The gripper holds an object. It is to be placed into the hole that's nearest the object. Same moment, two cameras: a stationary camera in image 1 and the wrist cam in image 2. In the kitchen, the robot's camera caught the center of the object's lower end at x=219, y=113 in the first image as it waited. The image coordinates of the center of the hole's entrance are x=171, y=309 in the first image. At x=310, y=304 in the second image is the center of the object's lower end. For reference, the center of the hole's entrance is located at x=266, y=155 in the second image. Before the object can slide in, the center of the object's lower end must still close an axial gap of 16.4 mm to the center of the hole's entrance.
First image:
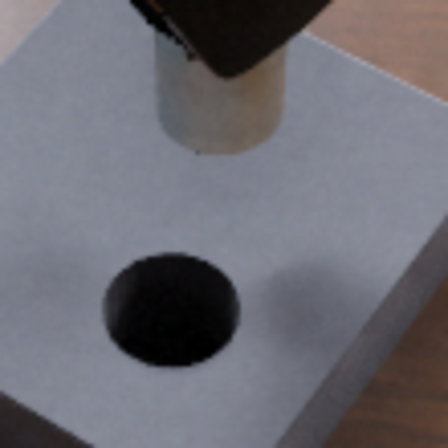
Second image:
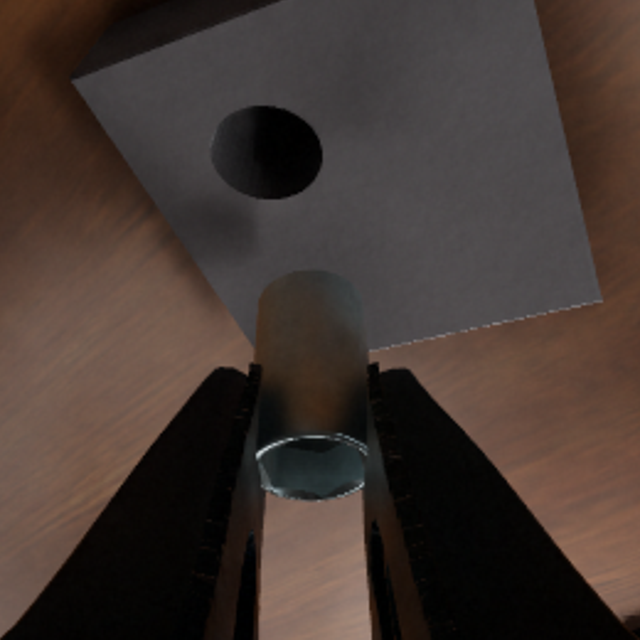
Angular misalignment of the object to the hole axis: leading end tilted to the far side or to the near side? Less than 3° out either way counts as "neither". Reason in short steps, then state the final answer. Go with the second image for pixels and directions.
If it were straight, the object would be seen about 47° from end-on
It's seen about 48° from end-on
Its rear end leans 48 - 47 = 1° to the far side, so its leading end points to the near side
Final answer: neither

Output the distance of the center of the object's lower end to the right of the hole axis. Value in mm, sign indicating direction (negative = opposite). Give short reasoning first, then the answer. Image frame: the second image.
Leading end at x=310, y=304, hole at x=266, y=155
Gap along the axis ≈ 16.4 mm
Pushed straight in, it lands at x=317, y=216
Its miss has a component of 58.6 px right
Scale that way ≈ 7.42 px/mm
Offset = 58.6 / 7.42 = 7.9 mm
Final answer: 7.9

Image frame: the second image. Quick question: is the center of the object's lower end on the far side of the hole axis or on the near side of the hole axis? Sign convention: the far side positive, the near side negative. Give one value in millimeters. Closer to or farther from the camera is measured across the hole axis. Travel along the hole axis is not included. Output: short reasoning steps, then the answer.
The second image: leading end at x=310, y=304, hole at x=266, y=155
The first image: leading end at x=219, y=113, hole at x=171, y=309
Let g be the gap along the axis, d the offset away from the second image's camera, and s the offset to the right in the second image
s ≈ 7.9 mm
In the second image it looks 16.3 mm out along the axis: 0.57 g + 0.82 d - 0.07 s = 16.3
In the first image it looks 4.4 mm across the axis (right is positive): 0.89 d - 0.46 s = 4.4
Solving: g = 16.6 mm, d = 9.0 mm
Final answer: 9.0
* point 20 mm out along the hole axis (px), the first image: x=173, y=176
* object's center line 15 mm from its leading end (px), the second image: x=312, y=417
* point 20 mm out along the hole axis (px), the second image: x=244, y=261
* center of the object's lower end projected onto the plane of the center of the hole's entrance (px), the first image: x=213, y=225
